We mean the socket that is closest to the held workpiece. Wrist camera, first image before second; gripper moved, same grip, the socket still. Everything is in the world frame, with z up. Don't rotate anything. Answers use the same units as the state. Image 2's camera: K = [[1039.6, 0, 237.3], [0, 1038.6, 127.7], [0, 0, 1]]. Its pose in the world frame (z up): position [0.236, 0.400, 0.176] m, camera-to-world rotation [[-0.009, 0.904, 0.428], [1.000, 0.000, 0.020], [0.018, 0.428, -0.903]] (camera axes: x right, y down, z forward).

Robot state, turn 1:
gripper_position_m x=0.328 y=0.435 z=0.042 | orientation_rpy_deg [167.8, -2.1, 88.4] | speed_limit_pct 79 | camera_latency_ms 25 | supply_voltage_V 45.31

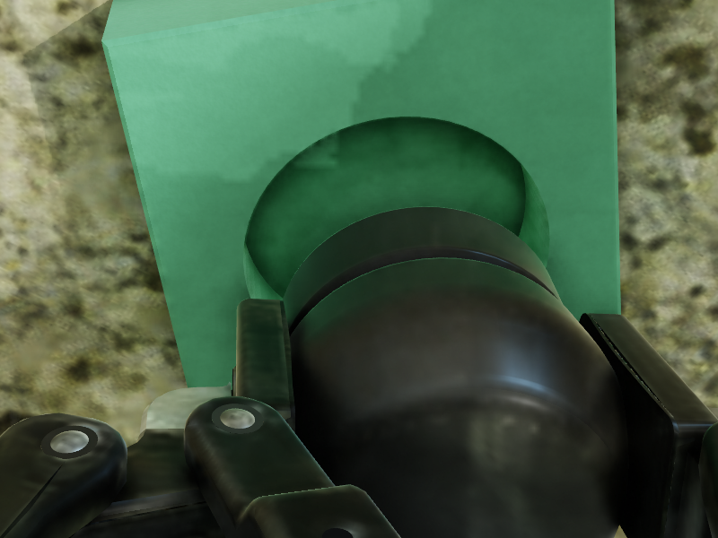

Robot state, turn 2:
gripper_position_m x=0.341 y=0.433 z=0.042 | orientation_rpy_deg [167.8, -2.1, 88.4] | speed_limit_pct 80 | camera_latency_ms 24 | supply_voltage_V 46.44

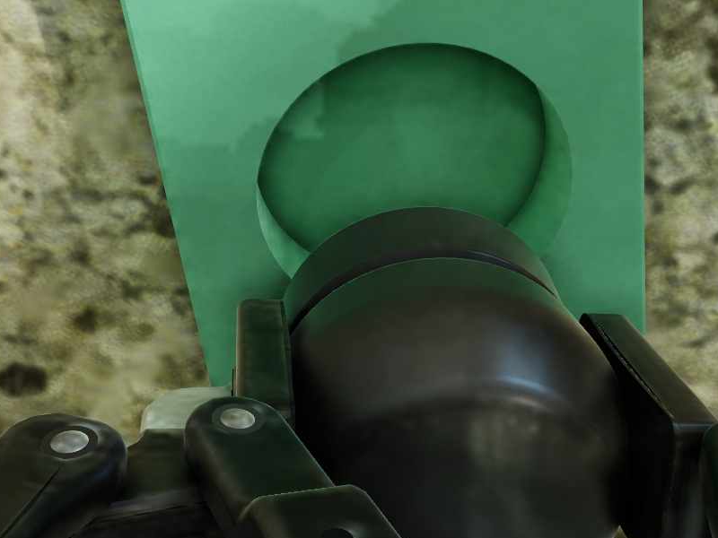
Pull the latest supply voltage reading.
46.44 V
